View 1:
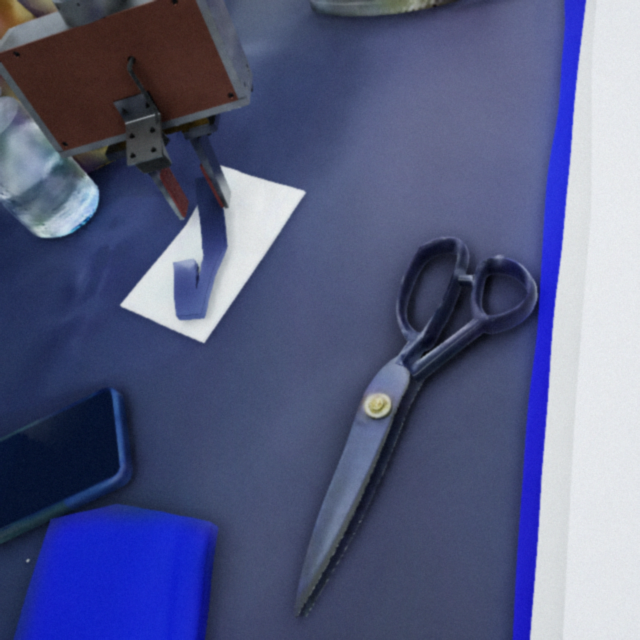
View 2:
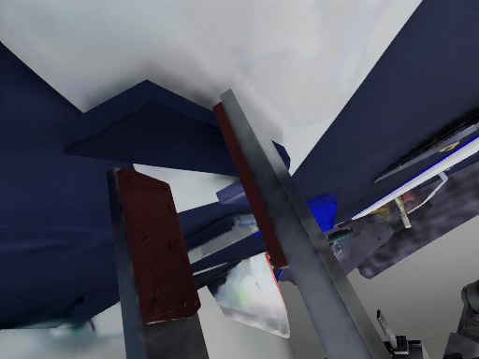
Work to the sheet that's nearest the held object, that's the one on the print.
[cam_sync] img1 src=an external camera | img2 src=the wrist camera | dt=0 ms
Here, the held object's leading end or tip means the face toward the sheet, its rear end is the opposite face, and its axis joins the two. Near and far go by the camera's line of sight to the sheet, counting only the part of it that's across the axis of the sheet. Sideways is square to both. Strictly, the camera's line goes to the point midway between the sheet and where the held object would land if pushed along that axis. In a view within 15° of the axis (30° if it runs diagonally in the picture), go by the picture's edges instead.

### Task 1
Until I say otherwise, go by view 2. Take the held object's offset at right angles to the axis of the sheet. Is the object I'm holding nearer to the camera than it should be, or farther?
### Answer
It's farther than it should be.
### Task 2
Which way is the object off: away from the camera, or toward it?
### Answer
away
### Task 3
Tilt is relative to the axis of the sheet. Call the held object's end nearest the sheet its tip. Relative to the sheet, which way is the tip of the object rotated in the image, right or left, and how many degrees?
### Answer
Left, 3 degrees
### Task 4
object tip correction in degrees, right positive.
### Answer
3
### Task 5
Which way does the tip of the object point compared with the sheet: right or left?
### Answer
Left
